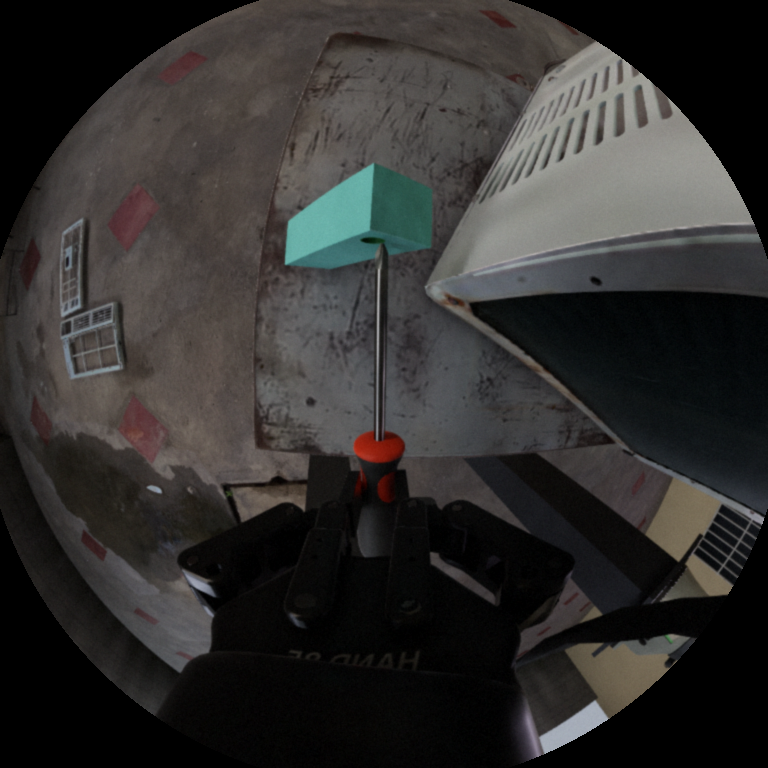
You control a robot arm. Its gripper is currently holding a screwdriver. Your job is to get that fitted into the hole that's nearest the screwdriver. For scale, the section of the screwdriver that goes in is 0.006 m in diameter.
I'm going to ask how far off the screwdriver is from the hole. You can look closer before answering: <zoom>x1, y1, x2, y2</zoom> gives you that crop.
<zoom>330, 210, 430, 310</zoom>
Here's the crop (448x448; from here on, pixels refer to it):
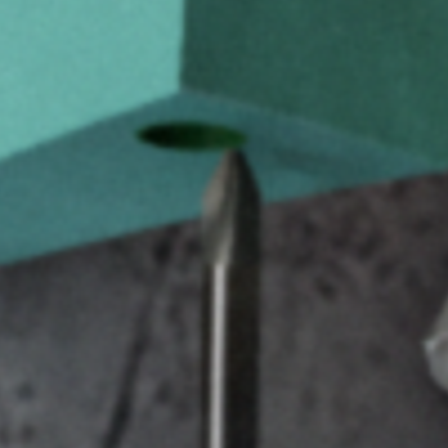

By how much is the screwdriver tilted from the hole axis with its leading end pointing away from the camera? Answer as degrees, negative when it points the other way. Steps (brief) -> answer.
If it were straight, the screwdriver would be seen about 75° from end-on
It's seen about 81° from end-on
Its back end leans 81 - 75 = 6° further from the camera, so its leading end points nearer to the camera
So: -6
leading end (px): (233, 149)
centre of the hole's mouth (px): (191, 137)
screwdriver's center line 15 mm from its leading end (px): (231, 296)
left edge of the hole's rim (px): (139, 135)
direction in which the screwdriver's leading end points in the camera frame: [0.02, -0.94, -0.35]
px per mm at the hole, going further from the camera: 2.6
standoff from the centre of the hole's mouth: 1.1 mm
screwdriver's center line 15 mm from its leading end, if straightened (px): (226, 294)
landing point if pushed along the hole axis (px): (234, 139)
